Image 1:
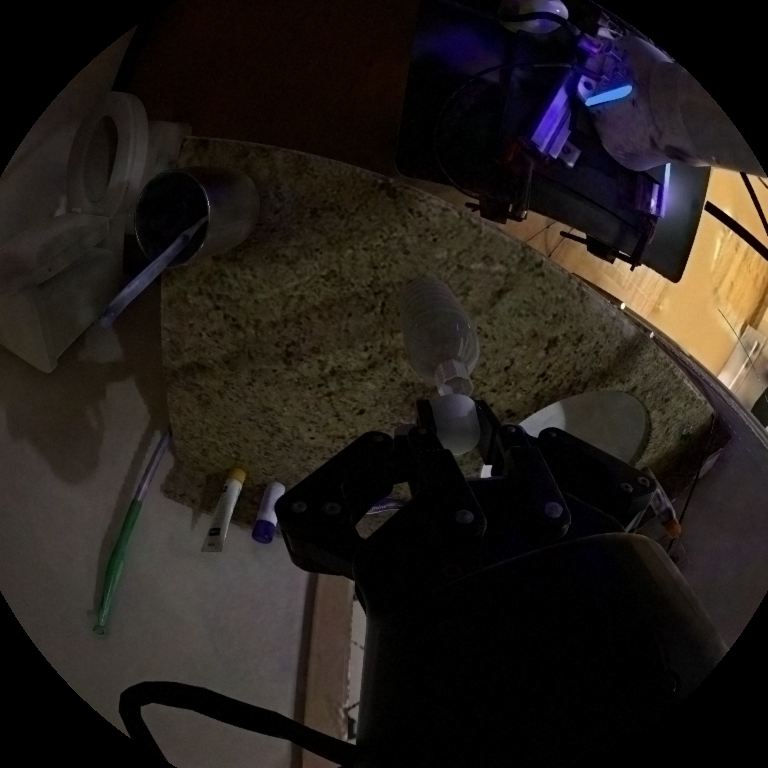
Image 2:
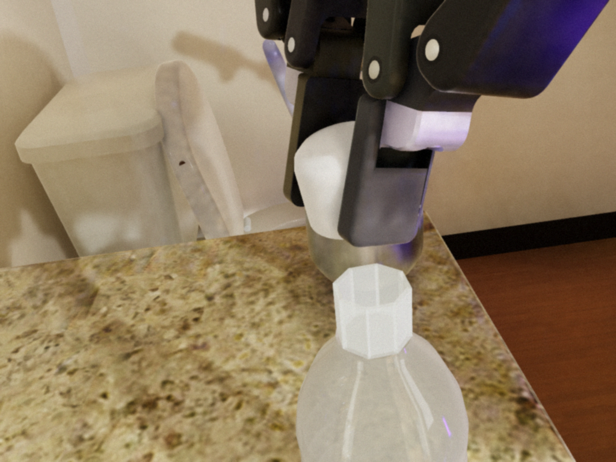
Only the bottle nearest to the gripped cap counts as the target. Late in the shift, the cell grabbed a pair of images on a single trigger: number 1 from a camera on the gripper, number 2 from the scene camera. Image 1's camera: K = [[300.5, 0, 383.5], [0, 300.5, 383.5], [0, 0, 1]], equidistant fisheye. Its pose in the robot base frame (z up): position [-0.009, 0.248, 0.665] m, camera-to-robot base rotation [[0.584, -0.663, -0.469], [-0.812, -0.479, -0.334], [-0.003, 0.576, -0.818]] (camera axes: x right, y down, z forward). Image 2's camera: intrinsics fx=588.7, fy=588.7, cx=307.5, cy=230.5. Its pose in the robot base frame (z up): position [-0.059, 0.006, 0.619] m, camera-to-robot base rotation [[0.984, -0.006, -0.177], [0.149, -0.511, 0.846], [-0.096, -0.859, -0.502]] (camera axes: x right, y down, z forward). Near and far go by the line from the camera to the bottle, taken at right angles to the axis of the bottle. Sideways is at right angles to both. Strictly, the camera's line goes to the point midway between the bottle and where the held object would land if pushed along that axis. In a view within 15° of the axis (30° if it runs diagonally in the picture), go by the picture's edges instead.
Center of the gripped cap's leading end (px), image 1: (451, 410)
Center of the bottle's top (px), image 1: (456, 389)
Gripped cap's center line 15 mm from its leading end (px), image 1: (454, 432)
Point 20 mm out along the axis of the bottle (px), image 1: (462, 410)
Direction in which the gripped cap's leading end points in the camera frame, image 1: [0.02, -0.70, 0.71]
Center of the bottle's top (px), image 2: (371, 285)
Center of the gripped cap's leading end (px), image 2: (357, 210)
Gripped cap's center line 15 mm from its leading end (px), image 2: (346, 164)
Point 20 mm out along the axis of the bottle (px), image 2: (368, 226)
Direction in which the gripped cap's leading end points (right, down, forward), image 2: [0.25, 0.81, 0.54]
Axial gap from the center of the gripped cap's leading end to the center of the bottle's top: 21.5 mm
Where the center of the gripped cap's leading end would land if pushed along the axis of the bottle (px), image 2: (361, 272)
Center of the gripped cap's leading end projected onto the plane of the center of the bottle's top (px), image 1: (445, 388)
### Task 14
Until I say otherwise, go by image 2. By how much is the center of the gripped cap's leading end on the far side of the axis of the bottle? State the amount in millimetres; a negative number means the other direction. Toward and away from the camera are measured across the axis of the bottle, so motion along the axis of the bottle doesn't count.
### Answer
7.1
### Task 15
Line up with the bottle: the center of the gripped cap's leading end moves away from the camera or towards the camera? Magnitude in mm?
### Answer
7.1 mm towards
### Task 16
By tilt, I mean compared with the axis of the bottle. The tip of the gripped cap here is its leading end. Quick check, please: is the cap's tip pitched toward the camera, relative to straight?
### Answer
No
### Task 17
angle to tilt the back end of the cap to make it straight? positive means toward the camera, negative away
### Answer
-4°
